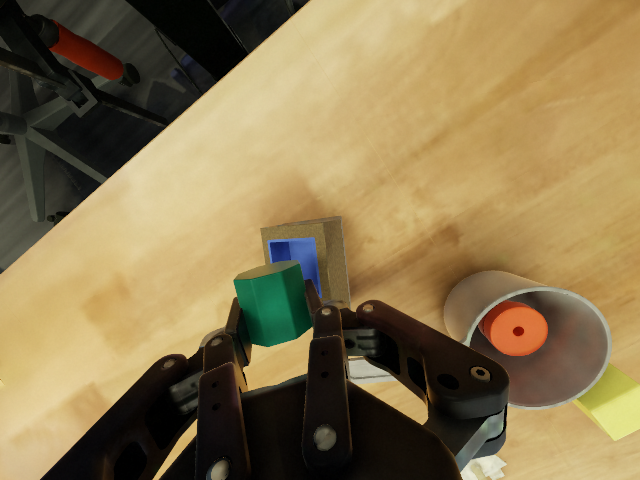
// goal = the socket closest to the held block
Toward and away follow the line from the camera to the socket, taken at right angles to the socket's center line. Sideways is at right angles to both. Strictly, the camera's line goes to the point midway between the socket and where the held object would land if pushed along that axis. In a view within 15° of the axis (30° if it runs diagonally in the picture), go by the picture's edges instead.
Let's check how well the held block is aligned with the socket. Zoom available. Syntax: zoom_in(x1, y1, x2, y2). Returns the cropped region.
zoom_in(200, 180, 380, 360)
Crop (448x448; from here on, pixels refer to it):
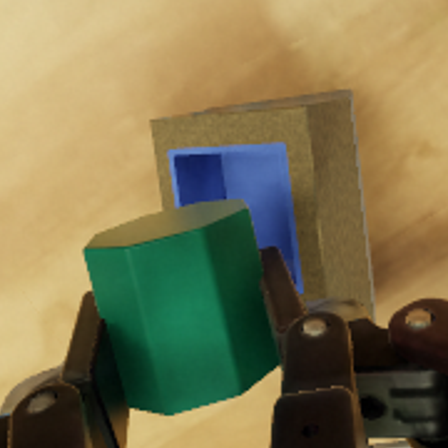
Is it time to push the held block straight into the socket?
Not yet. Tilt the held block's back end 5.5° to the near side, pivoting on its leading end. Twist it 5.0° clockwise, as seen from its back end. Shift the held block 13.1 mm toward the top of the picture and 8.4 mm to the far side. Then guide it straight in.
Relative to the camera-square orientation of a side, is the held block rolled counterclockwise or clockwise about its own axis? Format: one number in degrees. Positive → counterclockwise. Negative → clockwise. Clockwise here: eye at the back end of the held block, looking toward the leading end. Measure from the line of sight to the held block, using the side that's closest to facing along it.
-20.5
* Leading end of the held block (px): [238, 268]
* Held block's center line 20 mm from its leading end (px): [182, 299]
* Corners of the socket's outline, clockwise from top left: [172, 155], [280, 149], [297, 287], [190, 278]
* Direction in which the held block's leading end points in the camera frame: [0.58, -0.21, 0.79]
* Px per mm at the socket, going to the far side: 2.7
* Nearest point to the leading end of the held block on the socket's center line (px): [196, 233]
